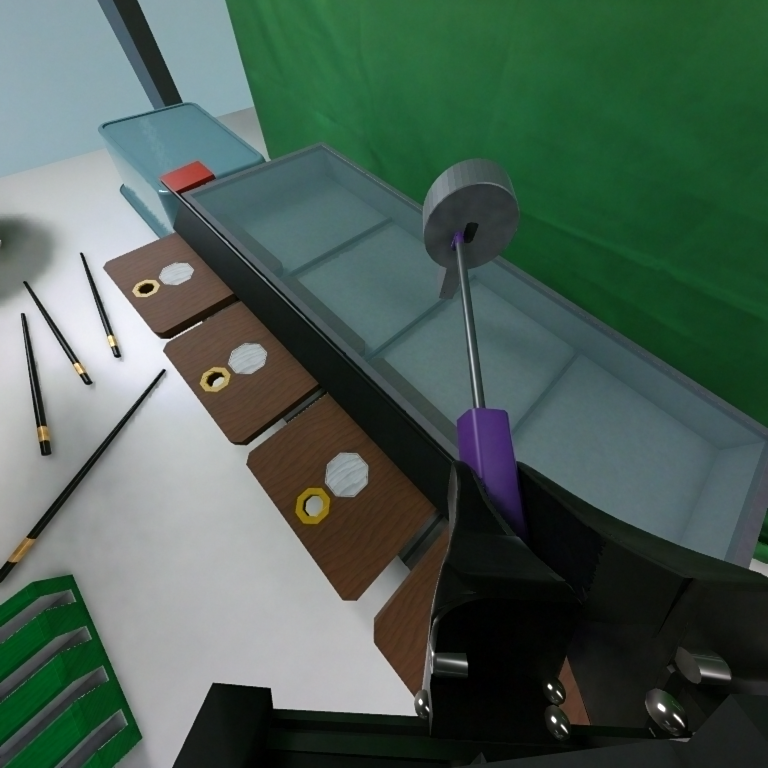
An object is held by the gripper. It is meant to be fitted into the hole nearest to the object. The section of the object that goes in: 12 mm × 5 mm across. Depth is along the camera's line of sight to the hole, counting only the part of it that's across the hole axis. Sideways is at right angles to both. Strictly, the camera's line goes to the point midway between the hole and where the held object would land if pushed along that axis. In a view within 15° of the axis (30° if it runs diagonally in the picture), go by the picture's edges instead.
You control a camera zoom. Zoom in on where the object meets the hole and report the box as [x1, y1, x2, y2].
[410, 200, 510, 300]
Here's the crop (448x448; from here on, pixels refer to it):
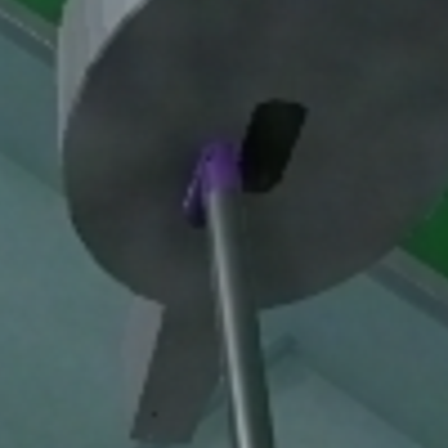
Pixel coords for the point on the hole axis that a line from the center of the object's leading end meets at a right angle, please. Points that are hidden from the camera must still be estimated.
(271, 175)
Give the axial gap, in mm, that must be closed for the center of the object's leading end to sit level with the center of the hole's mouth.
6 mm
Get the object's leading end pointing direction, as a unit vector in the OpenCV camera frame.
[0.04, -0.90, 0.44]
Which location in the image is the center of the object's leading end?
(209, 175)
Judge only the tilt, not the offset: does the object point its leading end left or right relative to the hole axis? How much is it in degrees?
0°
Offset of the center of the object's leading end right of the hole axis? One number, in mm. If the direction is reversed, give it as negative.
-9
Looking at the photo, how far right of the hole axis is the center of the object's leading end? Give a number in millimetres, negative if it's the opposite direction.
-9
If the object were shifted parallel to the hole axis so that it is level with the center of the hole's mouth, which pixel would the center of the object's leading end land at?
(205, 149)
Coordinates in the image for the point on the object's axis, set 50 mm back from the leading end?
(237, 424)
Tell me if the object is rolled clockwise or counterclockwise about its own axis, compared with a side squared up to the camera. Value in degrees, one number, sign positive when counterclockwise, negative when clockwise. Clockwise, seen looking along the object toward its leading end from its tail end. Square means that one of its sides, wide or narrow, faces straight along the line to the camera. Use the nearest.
-26
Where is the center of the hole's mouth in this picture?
(267, 148)
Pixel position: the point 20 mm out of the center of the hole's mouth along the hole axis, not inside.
(281, 237)
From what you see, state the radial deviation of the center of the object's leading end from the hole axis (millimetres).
9 mm
